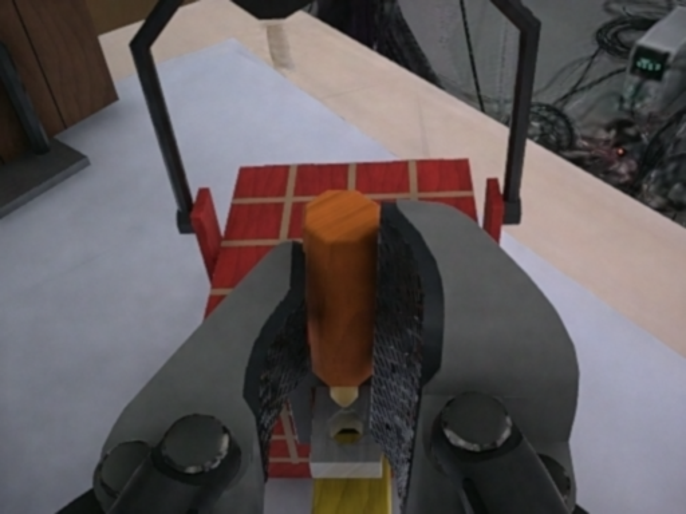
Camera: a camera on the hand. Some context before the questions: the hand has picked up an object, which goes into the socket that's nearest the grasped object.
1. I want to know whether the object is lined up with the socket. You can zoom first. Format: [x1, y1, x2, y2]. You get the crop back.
[240, 280, 420, 460]
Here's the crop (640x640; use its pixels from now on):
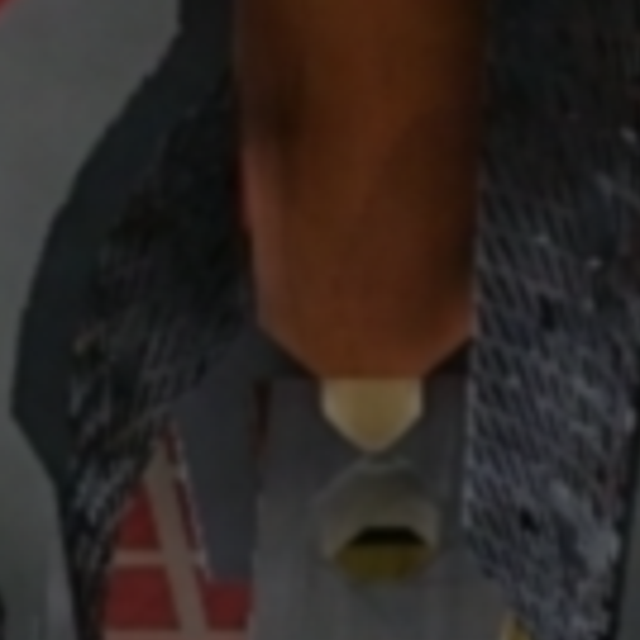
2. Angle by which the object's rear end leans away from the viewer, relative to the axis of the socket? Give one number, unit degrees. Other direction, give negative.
-3
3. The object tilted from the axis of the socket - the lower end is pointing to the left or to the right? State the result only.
Left
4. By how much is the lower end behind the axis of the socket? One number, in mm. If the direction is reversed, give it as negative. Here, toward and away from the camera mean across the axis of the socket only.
2.8
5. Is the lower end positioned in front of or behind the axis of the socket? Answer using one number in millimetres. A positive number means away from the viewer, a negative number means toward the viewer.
2.8
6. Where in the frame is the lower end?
(373, 429)
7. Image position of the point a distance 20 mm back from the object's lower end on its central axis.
(370, 247)
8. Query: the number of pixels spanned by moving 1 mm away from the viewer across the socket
13.3
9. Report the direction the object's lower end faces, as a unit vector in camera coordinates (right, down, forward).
[0.01, 0.68, 0.73]
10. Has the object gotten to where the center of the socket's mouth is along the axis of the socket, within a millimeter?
No
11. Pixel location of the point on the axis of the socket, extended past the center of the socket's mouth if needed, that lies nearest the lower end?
(372, 466)
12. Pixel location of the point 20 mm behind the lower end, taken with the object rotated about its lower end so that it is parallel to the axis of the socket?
(348, 234)
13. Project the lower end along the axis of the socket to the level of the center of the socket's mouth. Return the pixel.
(380, 487)
